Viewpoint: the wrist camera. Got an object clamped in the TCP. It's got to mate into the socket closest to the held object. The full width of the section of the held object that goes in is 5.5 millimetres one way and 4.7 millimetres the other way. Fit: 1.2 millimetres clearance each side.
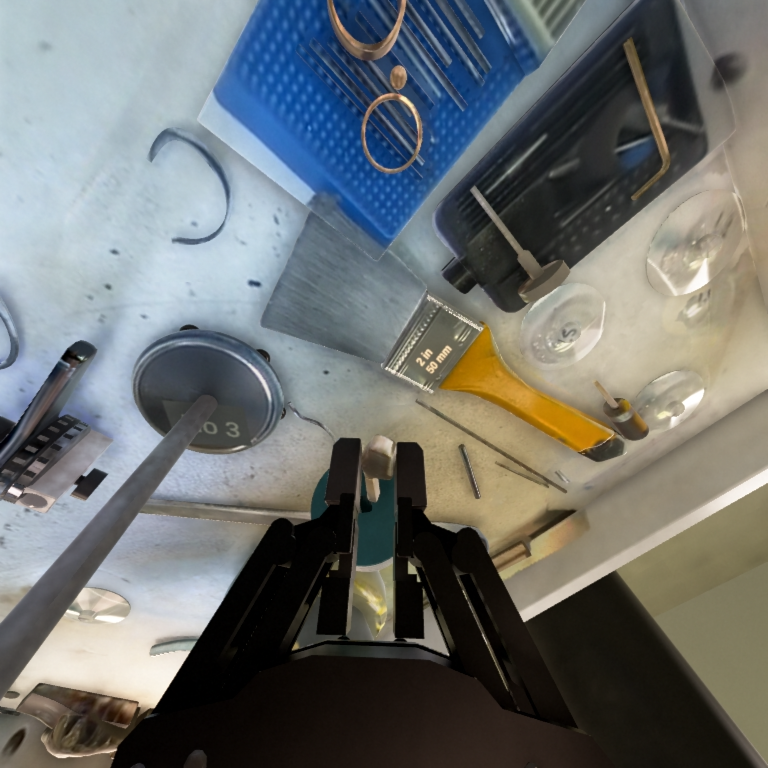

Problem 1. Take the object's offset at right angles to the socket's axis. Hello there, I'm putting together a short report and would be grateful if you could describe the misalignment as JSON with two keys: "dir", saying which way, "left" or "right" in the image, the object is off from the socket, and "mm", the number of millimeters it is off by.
{"dir": "right", "mm": 4.5}

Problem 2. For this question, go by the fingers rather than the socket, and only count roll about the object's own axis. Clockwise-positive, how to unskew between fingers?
-16°

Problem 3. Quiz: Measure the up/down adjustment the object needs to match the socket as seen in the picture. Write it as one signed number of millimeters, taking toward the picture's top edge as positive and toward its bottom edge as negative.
-2.6 mm

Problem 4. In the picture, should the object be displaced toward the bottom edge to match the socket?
Yes

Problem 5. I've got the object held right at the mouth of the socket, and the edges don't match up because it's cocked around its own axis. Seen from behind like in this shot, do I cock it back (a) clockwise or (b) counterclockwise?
b

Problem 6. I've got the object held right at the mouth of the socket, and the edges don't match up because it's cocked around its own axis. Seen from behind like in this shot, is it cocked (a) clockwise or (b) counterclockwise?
a

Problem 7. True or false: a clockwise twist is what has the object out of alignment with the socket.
True
